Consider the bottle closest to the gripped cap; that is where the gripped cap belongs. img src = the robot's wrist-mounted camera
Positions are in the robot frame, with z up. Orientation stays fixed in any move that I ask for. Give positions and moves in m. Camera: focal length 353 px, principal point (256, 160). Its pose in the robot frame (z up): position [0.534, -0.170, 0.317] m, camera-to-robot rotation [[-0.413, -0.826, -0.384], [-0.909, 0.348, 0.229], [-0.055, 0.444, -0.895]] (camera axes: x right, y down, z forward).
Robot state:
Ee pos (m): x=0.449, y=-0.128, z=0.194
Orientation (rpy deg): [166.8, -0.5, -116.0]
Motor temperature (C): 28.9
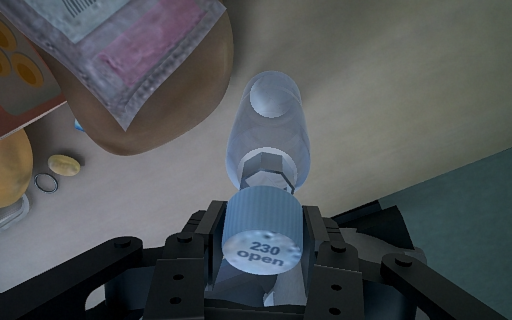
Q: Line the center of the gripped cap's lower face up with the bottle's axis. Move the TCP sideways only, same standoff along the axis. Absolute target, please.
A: x=0.447, y=-0.127, z=0.194
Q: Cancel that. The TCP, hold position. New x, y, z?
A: x=0.449, y=-0.128, z=0.194
